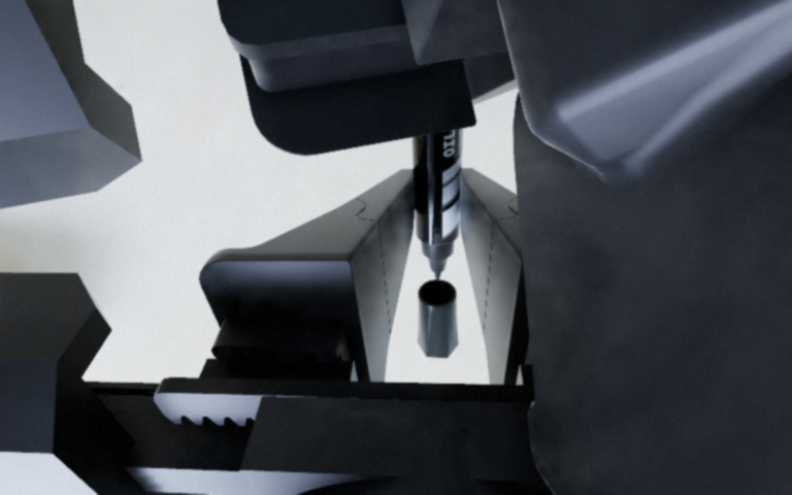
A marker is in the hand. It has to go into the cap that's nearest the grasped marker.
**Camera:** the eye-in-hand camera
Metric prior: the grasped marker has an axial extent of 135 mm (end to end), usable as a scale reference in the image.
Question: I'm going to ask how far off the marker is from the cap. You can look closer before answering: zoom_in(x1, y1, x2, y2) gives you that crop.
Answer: zoom_in(380, 210, 520, 350)
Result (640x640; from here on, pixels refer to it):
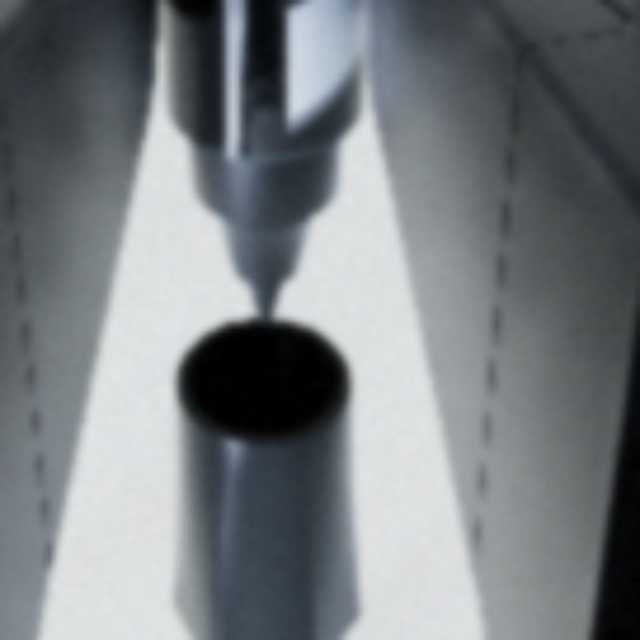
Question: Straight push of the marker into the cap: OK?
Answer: Yes. It's lined up and straight, so guide it straight in.
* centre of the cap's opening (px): [263, 379]
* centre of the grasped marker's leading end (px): [265, 317]
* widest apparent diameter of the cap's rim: 150 px
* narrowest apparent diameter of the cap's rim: 109 px
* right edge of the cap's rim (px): [338, 378]
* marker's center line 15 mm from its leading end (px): [265, 176]
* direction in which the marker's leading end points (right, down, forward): [0.06, 0.74, 0.67]
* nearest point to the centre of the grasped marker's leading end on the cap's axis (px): [262, 303]
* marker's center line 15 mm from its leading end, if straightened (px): [263, 174]
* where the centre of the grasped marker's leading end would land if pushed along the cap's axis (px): [266, 393]
